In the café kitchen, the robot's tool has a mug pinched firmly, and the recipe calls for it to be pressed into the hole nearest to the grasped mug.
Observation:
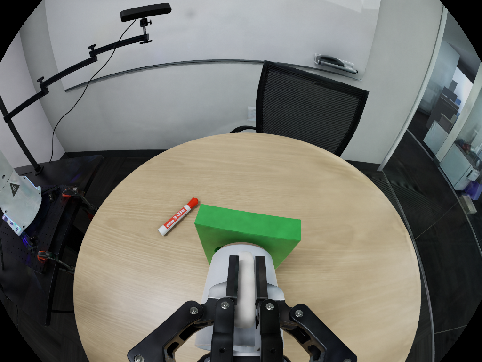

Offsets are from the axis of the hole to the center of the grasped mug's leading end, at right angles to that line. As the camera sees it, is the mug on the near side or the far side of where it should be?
the near side

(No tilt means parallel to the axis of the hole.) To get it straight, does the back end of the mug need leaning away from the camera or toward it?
Away from the camera

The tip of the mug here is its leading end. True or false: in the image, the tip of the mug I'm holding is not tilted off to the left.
False

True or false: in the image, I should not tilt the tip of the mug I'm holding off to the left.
True

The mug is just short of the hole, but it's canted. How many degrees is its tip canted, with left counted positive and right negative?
+6°
